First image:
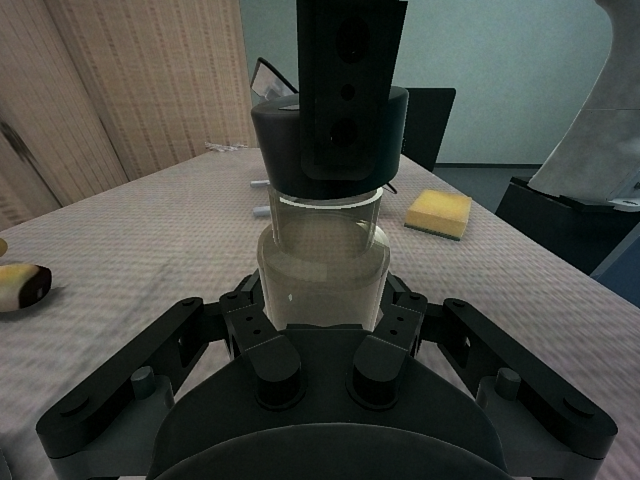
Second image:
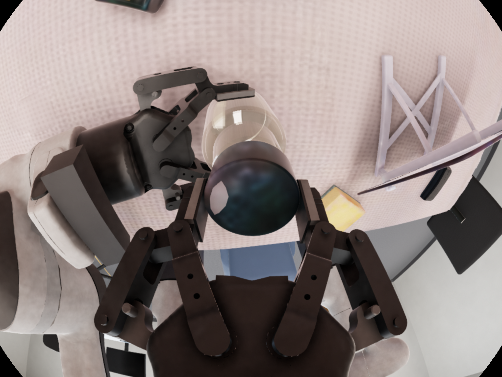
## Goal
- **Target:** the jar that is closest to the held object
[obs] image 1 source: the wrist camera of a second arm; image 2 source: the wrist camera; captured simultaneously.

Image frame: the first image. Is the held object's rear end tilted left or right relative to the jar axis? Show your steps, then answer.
Leading end at (331, 168)
10 mm back along its center line: (330, 146)
If it were straight, that would be at (332, 145)
The difference has a component of 2.5 px left
At about 2.24 px/mm, that's 2.5 / 2.24 = 1.1 mm
Its rear end leans asin(1.1 / 10) = 6° that way, so its leading end points right
So: Left
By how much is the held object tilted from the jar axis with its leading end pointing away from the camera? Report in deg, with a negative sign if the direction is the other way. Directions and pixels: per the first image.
9
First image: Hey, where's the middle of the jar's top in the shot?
(324, 185)
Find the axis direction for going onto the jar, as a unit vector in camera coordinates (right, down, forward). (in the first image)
[-0.01, 0.84, 0.54]
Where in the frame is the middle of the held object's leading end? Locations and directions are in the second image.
(252, 179)
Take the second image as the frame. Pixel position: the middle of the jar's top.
(249, 169)
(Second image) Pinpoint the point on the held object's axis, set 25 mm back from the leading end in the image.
(251, 200)
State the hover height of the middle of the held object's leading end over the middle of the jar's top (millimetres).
8.3 mm
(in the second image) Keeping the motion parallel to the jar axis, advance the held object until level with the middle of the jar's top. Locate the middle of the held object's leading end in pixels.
(250, 172)
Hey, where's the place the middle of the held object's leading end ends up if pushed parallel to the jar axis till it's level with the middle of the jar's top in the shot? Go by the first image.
(331, 185)
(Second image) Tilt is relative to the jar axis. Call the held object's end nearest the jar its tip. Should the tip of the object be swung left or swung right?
It should be swung left.
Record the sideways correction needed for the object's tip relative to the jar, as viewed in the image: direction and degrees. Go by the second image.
Left, 7°
